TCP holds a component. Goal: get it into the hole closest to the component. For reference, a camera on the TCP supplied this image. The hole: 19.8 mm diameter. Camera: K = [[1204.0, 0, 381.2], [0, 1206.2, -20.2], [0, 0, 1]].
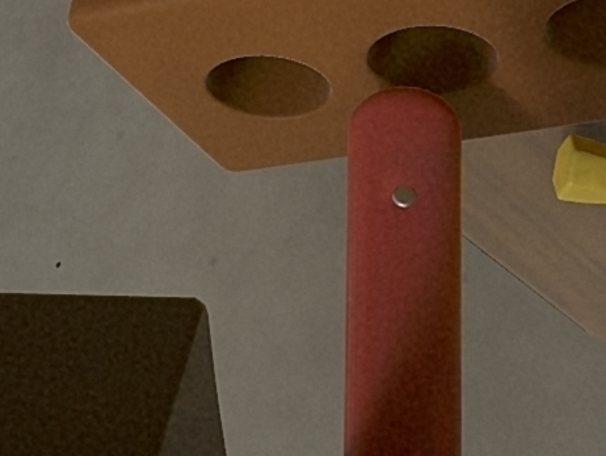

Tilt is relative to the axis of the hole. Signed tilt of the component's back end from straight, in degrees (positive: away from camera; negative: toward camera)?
+4°
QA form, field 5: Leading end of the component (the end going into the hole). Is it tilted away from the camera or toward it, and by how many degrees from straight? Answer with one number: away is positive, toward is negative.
-4°
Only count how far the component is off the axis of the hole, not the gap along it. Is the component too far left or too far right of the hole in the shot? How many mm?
Left, 4.1 mm
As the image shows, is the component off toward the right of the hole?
No
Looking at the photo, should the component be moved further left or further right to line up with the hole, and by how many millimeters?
Further right, 4.1 mm
